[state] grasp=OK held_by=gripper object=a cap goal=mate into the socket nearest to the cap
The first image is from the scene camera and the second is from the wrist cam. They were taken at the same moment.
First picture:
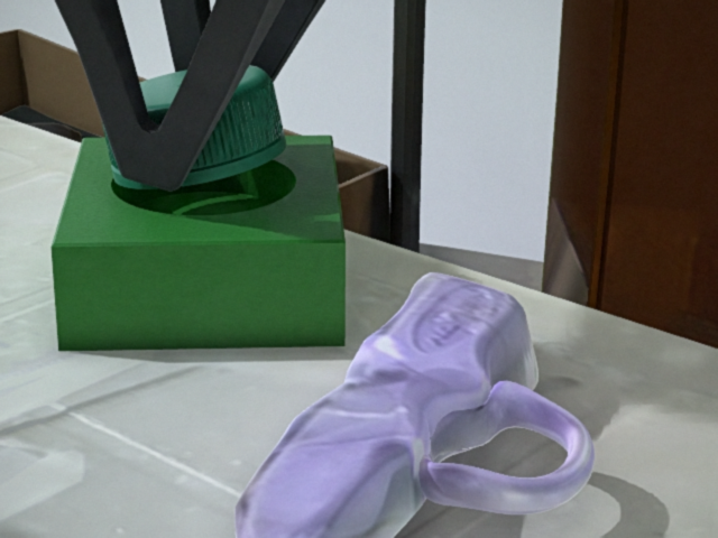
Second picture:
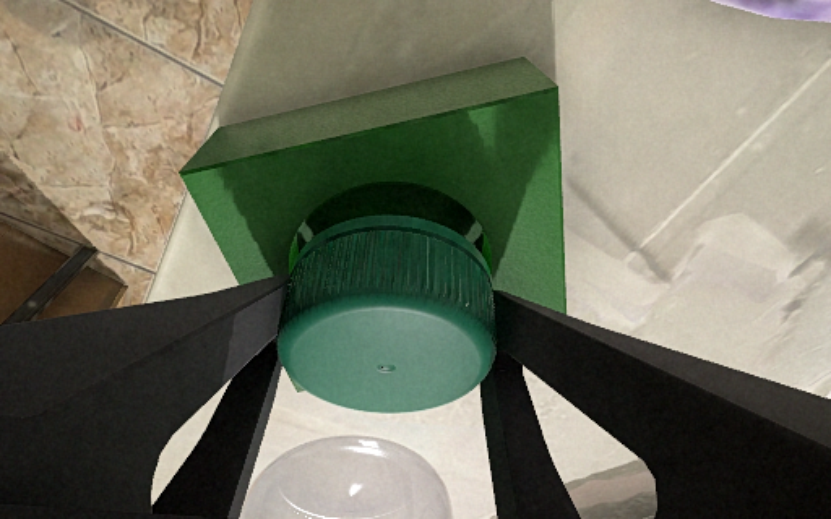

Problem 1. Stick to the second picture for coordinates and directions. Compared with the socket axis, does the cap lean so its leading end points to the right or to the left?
Right
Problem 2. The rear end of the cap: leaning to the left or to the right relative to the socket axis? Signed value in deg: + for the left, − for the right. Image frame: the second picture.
+3
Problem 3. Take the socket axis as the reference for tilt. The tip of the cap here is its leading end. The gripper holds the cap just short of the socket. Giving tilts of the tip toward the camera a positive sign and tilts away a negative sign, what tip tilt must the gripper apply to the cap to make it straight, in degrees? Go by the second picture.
-11°
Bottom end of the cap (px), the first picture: (200, 160)
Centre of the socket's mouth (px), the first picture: (204, 181)
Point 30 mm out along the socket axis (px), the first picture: (200, 63)
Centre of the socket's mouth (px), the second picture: (391, 273)
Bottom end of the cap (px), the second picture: (391, 291)
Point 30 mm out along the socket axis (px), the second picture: (393, 375)
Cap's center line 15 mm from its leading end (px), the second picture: (389, 349)
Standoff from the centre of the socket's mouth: 5.4 mm
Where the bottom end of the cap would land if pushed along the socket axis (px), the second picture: (391, 276)
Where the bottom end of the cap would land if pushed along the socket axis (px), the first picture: (201, 181)
